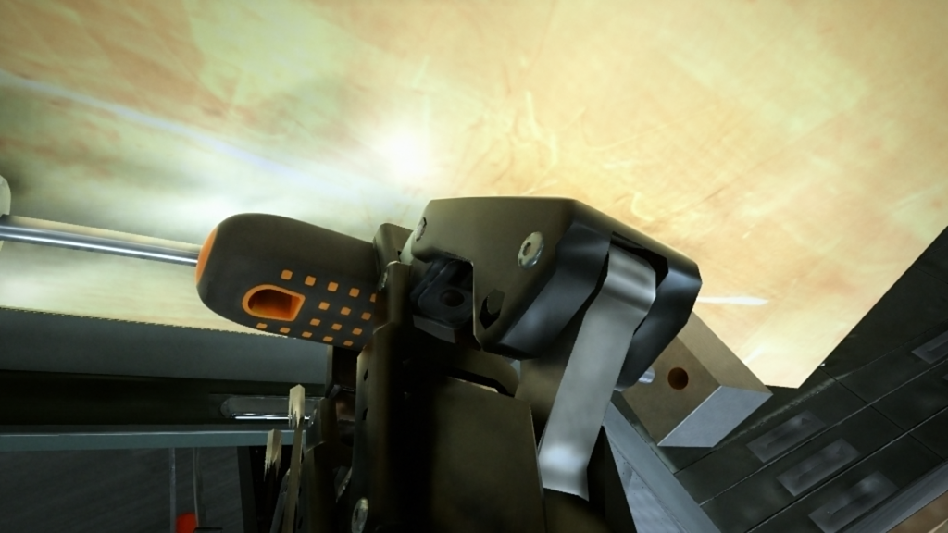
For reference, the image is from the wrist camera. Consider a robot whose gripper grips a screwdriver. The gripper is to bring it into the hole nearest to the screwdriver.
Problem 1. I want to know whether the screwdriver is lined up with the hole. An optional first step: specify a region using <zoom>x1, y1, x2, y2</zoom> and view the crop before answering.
<zoom>620, 340, 720, 440</zoom>
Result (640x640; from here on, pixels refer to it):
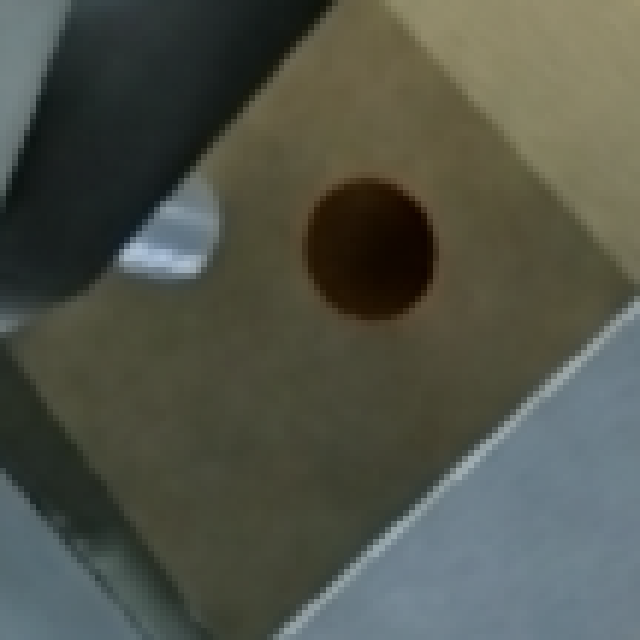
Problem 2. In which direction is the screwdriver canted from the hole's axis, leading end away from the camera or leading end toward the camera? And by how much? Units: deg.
6.1° toward
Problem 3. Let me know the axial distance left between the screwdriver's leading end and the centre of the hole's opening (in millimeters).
20.7
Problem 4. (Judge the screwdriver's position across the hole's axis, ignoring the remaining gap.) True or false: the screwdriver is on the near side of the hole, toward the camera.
False
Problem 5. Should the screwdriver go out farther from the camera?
No
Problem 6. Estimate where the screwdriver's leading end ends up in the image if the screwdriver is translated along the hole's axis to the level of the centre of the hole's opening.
(341, 250)
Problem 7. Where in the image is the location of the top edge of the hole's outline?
(376, 178)
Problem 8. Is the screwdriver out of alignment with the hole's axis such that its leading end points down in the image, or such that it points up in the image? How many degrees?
4.0° down
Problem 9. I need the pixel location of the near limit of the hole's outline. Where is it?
(435, 260)
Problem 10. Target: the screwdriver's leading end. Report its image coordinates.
(177, 223)
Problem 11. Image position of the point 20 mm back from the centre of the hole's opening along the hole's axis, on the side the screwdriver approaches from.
(210, 223)
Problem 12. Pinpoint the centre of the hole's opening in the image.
(369, 249)
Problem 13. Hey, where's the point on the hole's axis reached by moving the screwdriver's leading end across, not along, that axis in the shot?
(205, 223)
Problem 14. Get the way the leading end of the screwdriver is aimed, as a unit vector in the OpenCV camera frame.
[0.82, 0.28, 0.49]
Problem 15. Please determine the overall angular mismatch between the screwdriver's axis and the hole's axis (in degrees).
7.3
